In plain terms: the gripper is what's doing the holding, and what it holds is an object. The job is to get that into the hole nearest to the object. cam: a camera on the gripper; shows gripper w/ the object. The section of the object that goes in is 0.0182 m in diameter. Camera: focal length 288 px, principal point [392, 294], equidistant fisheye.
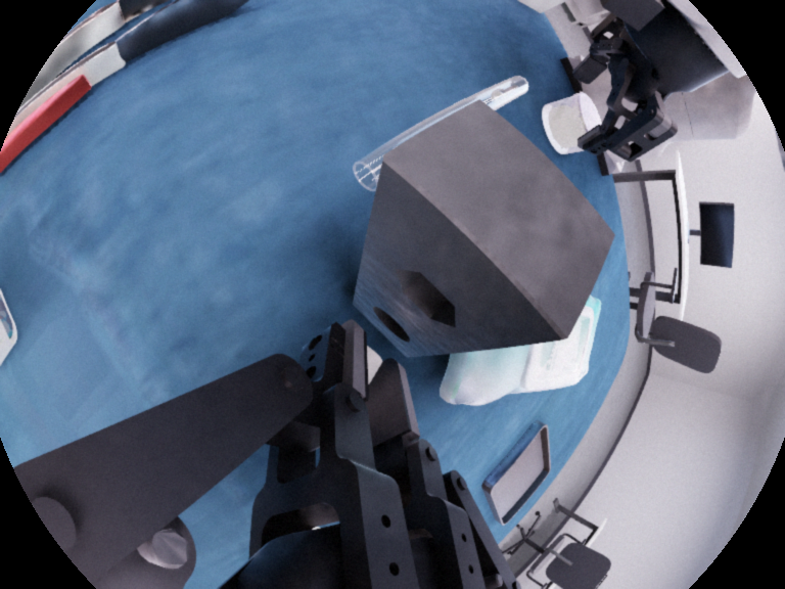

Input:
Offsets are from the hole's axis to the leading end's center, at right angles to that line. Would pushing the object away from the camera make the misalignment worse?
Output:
No

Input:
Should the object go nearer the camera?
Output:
No

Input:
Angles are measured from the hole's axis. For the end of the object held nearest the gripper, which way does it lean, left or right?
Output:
right

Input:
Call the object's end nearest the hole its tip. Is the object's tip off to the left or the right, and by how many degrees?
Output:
The left, 8°

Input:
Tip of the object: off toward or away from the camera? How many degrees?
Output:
Away, 6°

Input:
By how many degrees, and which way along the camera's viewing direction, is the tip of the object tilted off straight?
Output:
6° away from the camera
